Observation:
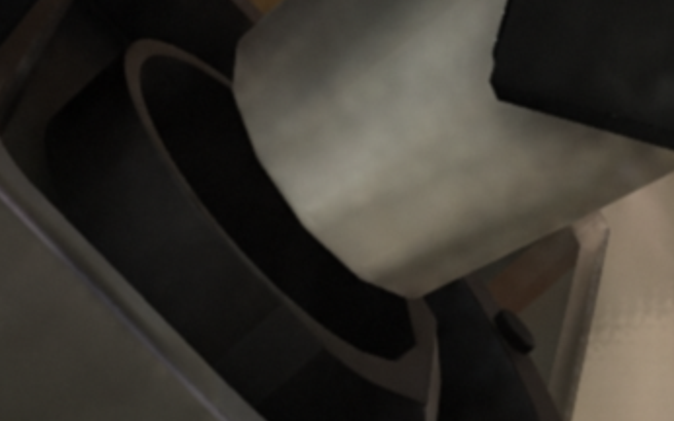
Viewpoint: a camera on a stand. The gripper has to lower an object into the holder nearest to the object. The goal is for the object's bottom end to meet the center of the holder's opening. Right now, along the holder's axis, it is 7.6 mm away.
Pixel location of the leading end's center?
[335, 167]
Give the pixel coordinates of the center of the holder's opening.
[277, 208]
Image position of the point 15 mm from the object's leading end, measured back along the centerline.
[434, 97]
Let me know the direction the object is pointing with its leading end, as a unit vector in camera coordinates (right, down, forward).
[-0.74, 0.52, 0.42]
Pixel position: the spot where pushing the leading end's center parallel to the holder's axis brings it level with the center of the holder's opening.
[287, 208]
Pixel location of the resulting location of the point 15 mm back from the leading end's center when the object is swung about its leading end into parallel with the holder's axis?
[431, 84]
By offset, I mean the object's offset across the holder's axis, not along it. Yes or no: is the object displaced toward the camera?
No
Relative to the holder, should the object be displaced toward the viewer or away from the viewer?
Toward the viewer
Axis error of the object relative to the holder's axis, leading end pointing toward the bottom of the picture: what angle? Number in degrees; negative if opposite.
-5
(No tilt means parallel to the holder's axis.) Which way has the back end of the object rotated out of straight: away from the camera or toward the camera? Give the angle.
Toward the camera, 7°
